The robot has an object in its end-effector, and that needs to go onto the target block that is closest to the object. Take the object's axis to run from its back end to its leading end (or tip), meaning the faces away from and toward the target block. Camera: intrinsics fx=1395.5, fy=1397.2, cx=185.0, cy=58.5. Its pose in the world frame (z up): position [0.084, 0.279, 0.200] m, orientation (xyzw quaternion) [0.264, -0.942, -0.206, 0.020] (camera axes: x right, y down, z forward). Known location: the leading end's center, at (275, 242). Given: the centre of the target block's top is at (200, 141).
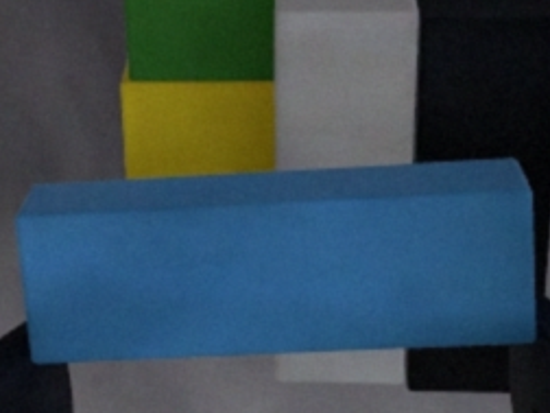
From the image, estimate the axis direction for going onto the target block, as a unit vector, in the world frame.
[0.00, 0.00, -1.00]

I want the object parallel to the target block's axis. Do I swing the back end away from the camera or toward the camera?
Away

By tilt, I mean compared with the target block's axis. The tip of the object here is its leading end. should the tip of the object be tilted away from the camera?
no

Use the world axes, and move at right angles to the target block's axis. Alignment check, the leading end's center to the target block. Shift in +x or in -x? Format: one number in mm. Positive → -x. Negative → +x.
-7.0

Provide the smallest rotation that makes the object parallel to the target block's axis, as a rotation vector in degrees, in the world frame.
[-8, -5, 0]

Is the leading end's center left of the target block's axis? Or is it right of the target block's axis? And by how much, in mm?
9.6 mm right

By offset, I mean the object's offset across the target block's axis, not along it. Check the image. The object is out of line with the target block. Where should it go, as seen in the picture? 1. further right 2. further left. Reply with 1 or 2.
2

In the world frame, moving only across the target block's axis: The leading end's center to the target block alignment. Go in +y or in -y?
+y

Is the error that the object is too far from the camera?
No

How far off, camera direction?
3.4 mm too close to the camera.

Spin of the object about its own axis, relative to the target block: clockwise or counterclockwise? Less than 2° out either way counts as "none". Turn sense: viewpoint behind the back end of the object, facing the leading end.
Counterclockwise

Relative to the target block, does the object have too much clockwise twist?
No.
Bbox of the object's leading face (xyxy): [31, 156, 521, 323]
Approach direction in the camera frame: [0.07, -0.40, 0.91]
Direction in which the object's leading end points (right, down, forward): [0.08, -0.25, 0.97]
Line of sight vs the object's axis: 22°
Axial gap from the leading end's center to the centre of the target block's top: 28.7 mm
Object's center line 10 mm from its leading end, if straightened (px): (274, 294)
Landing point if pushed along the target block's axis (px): (278, 123)
